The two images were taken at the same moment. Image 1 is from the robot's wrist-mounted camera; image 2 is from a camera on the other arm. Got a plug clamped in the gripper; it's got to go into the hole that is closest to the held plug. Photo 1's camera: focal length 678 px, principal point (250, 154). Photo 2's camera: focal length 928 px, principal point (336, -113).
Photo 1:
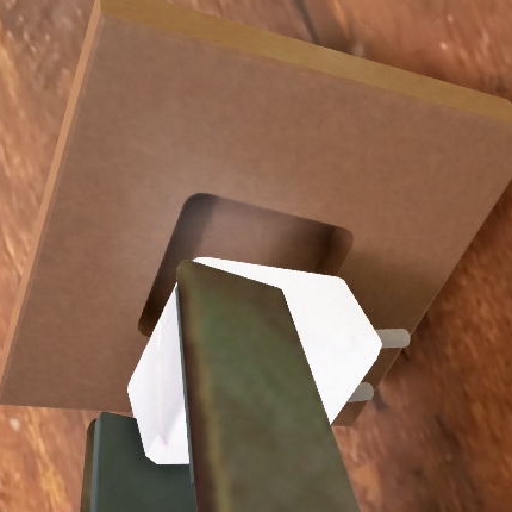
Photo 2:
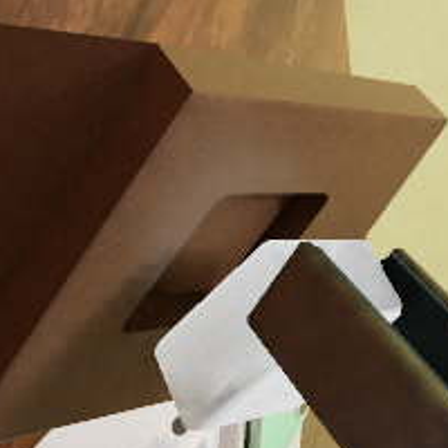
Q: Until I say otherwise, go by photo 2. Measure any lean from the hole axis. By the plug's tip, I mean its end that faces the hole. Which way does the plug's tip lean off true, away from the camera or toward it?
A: Toward

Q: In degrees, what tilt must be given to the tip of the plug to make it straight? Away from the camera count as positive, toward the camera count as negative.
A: +3.9°

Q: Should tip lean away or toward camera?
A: away

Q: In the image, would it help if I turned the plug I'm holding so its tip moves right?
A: No

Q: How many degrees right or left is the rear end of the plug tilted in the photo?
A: 7.5° left.

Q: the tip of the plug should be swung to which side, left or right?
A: left

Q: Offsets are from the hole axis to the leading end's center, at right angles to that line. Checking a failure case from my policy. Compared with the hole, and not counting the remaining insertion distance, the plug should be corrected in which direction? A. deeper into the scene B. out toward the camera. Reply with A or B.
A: A

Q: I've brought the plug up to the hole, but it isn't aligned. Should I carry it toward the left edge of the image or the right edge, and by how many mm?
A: The left edge, 2 mm

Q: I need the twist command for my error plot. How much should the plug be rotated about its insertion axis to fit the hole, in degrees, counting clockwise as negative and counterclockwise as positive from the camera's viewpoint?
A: 2.7°

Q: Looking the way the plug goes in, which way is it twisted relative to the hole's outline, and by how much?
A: Clockwise, 2.7°
